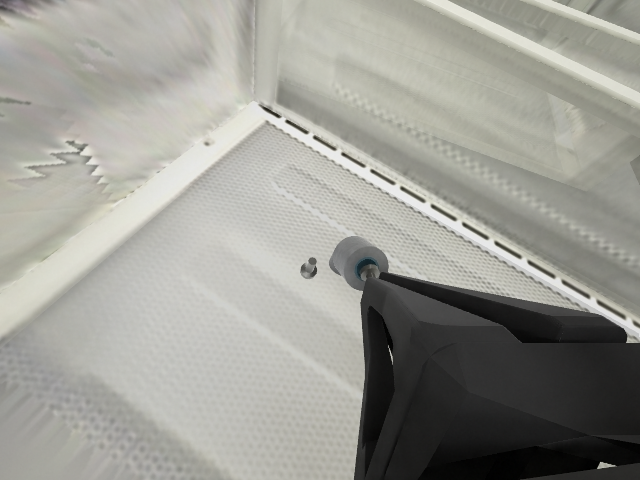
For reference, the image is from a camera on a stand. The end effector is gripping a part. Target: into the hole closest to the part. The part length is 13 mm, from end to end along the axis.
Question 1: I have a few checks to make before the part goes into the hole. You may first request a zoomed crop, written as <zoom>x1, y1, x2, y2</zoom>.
<zoom>320, 230, 420, 330</zoom>
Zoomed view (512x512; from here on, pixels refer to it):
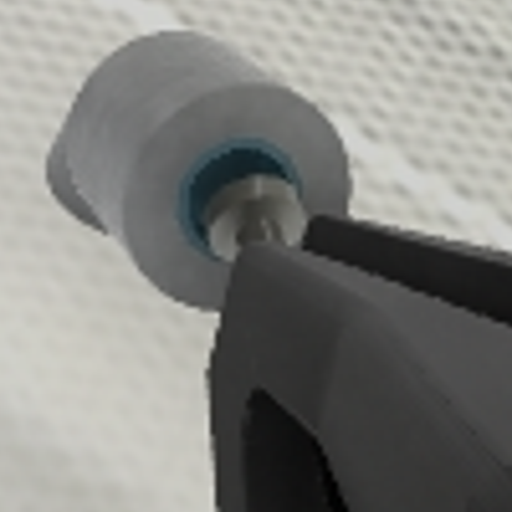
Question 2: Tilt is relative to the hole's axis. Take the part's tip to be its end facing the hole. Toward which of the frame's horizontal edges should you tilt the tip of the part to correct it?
Toward the bottom edge
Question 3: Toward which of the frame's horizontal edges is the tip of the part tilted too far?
Toward the top edge
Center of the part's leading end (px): (250, 210)
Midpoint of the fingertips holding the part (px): (273, 293)
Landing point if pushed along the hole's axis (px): (241, 202)
